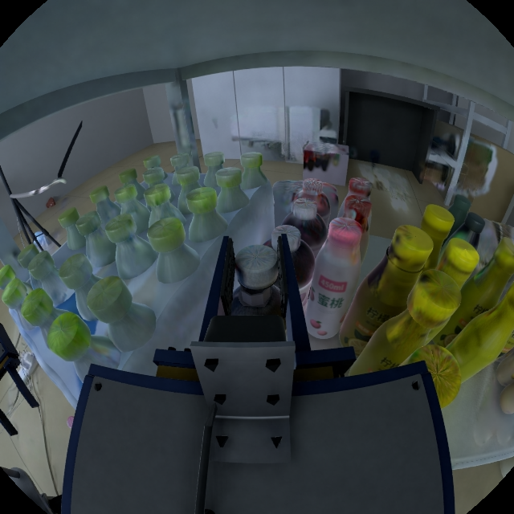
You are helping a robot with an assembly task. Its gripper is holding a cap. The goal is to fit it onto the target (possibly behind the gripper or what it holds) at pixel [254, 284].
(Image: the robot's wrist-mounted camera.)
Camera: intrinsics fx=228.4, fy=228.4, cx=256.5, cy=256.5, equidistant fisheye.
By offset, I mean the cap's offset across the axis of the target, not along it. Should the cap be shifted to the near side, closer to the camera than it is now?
No

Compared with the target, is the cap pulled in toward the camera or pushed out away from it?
Pulled in

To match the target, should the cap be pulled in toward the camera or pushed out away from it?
Pushed out

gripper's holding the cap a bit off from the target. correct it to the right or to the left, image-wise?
to the left
